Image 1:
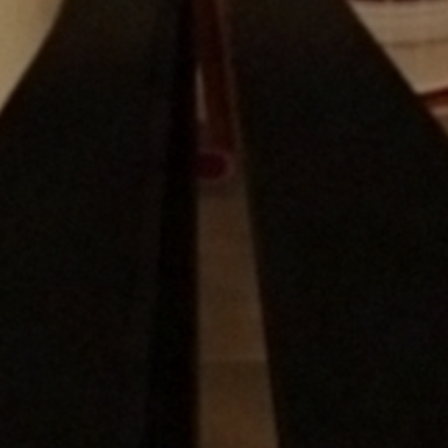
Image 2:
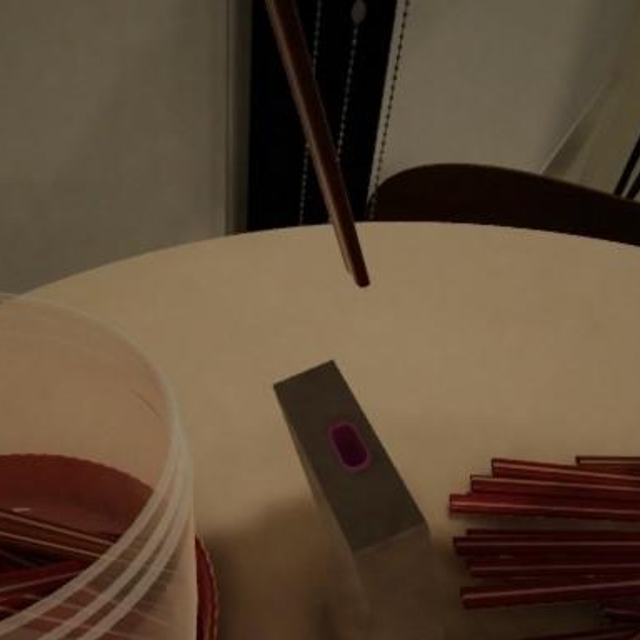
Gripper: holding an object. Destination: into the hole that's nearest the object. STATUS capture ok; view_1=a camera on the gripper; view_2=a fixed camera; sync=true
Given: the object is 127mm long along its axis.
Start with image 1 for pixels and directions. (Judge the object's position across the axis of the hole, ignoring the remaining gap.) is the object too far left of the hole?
no
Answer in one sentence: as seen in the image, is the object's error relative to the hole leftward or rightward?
Its error is rightward.
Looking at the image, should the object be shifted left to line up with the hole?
Yes
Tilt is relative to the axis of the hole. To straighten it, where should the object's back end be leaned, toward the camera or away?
It should be leaned toward the camera.
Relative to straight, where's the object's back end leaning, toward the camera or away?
It's leaning away from the camera.
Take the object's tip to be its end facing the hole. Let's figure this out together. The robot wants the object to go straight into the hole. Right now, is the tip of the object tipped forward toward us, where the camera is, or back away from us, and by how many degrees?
Forward toward us, 3.8 degrees.
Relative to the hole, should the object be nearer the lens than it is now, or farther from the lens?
Farther
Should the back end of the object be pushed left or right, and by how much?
Left, 1.8°
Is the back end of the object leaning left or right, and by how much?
Right, 1.8°
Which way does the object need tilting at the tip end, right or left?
Right
